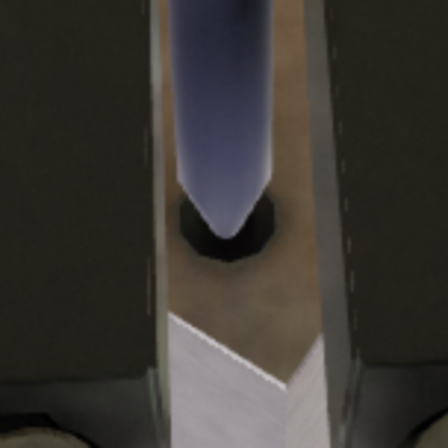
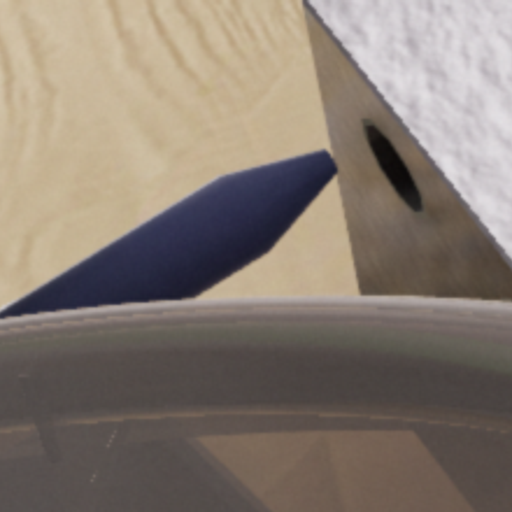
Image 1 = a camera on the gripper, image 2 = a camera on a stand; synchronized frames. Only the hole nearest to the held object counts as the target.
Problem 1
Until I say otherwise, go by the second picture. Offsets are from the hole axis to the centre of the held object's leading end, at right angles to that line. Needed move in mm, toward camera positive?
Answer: -2.6 mm
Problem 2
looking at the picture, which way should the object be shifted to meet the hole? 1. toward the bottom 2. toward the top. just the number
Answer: 1
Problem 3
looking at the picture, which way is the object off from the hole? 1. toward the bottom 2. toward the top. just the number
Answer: 2
